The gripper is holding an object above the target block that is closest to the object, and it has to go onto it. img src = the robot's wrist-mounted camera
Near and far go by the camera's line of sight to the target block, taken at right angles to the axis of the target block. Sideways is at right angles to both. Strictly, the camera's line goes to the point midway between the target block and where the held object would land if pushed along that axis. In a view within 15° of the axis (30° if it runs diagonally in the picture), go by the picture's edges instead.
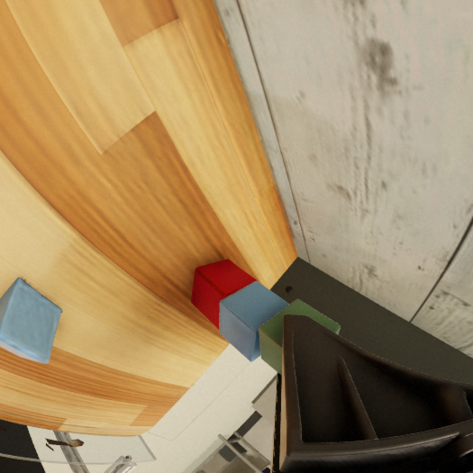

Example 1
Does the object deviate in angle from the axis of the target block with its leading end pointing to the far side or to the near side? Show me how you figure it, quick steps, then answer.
If it were straight, the object would be seen about 70° from end-on
It's seen about 65° from end-on
Its rear end leans 70 - 65 = 5° to the near side, so its leading end points to the far side
=> far side

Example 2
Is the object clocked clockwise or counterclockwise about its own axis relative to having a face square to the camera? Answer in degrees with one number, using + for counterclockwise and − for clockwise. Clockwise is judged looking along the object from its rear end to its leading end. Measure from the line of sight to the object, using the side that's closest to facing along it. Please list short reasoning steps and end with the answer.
Across its leading end, its midline runs from (258, 344) to (296, 314)
Square to the camera, that would run from (262, 349) to (294, 308)
So it's rolled about 30° clockwise
=> -30

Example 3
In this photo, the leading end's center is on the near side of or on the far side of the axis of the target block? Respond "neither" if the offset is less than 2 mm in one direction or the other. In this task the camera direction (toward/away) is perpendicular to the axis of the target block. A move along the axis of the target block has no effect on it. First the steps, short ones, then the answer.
Leading end at (278, 329), target block at (272, 335)
Gap along the axis ≈ 1.9 mm
Pushed straight on, it lands at (275, 327)
Its miss has a component of 2.4 px to the near side
Scale that way ≈ 0.61 px/mm
Offset = 2.4 / 0.61 = 3.9 mm
=> near side

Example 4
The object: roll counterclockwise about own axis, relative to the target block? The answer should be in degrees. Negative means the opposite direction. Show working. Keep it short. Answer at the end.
Across its leading end, its midline runs from (258, 344) to (296, 314)
Matched to the target block, that would run from (258, 341) to (295, 317)
So it's rolled about 7° counterclockwise
=> 7

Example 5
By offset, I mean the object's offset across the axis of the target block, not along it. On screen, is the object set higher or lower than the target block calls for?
higher

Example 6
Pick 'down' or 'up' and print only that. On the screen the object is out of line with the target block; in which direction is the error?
up
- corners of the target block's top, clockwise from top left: (256, 332), (293, 305), (284, 337), (251, 363)
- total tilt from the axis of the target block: 6 degrees
